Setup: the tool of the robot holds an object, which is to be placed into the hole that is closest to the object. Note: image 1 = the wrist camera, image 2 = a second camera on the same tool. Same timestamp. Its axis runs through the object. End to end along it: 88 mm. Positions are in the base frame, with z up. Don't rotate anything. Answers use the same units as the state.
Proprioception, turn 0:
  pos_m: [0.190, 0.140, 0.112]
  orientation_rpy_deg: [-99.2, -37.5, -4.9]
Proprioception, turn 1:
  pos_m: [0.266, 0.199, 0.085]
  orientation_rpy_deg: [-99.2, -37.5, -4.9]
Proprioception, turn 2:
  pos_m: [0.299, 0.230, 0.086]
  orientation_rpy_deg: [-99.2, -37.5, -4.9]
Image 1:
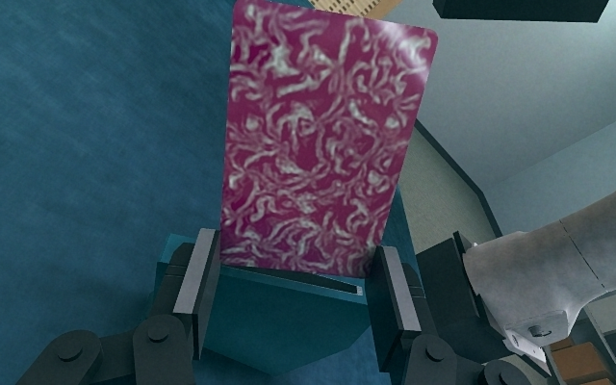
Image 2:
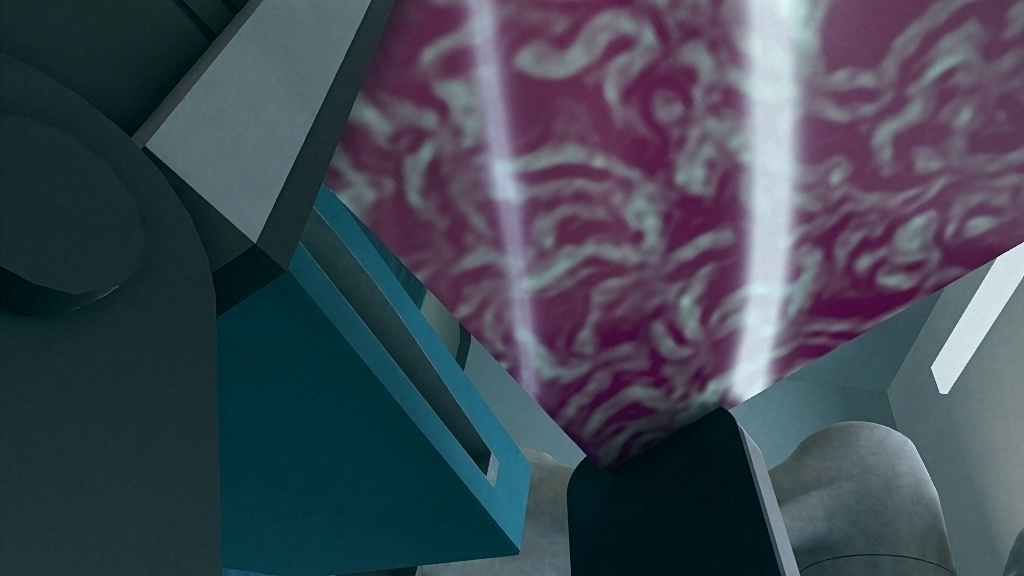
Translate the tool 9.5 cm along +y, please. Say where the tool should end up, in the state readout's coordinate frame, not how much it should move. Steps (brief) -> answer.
Now at [0.299, 0.230, 0.086]
Move by [0.000, 0.095, 0.000]
x: 0.299 + 0.000 = 0.299
y: 0.230 + 0.095 = 0.325
z: 0.086 + 0.000 = 0.086
Answer: [0.299, 0.325, 0.086]
